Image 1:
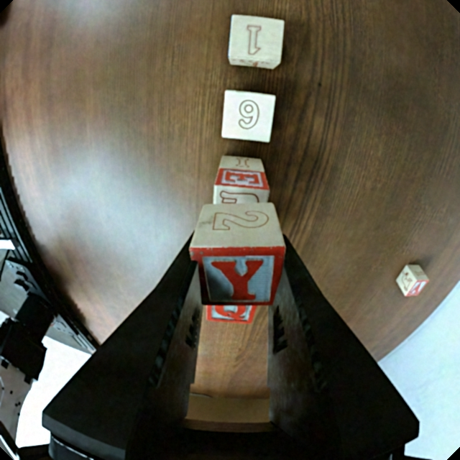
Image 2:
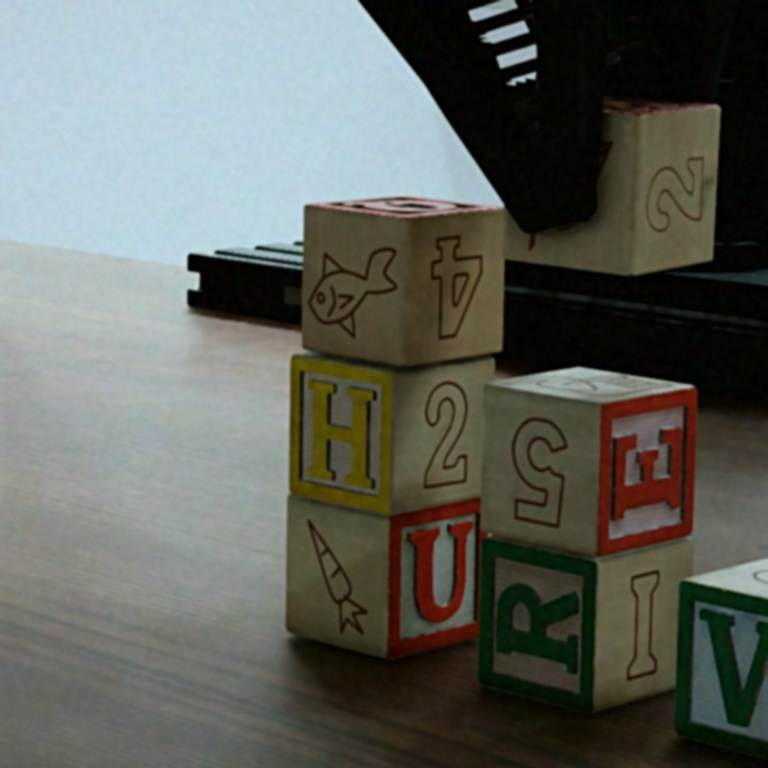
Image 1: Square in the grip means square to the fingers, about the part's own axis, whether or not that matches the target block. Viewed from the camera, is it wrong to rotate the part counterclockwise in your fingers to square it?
Yes
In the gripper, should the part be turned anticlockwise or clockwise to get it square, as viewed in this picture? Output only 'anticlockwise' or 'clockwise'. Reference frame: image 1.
clockwise
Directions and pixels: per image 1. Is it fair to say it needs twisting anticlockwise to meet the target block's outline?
No
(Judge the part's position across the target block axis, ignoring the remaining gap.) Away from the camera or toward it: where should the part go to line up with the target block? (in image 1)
Away from it
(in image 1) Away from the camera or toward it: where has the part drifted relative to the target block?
Toward it
